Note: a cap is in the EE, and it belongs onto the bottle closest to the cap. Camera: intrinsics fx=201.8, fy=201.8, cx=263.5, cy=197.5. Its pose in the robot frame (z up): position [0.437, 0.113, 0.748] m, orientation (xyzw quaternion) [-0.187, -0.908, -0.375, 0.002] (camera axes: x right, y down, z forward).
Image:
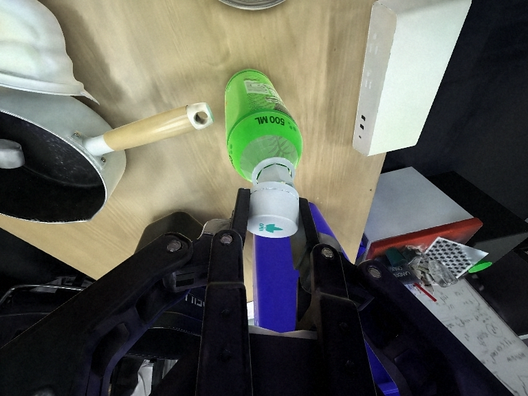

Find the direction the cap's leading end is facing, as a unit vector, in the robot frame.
[-0.31, -0.17, -0.94]
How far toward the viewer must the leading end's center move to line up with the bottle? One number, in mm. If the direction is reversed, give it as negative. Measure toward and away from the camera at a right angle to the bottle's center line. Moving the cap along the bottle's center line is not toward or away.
-9.0
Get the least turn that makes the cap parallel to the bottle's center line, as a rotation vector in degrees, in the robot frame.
[10, -18, 0]
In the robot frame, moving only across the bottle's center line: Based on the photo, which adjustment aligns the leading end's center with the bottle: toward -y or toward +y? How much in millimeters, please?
+y, 9.3 mm
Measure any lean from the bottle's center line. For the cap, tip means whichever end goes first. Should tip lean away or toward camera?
away
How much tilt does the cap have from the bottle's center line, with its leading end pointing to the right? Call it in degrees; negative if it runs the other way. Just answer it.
+17
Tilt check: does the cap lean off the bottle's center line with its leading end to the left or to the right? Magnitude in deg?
right, 17°
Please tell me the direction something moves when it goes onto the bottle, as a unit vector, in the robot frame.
[0.00, 0.00, -1.00]
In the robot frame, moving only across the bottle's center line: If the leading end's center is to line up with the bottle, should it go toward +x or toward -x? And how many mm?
-x, 2.4 mm
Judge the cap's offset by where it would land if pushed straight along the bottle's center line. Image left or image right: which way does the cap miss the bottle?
Image left
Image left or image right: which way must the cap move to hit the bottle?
Image right
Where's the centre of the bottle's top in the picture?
(278, 194)
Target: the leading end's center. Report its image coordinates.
(273, 196)
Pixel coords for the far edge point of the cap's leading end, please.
(278, 208)
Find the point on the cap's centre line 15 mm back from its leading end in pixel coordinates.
(271, 218)
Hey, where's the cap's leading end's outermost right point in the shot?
(299, 195)
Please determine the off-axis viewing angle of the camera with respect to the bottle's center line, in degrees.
44°
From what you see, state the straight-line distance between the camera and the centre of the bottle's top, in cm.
13.3 cm
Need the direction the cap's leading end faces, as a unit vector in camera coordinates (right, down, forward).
[0.10, -0.85, 0.52]
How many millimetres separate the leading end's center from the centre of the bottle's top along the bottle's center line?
9.7 mm
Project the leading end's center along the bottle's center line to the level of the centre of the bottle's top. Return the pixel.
(270, 185)
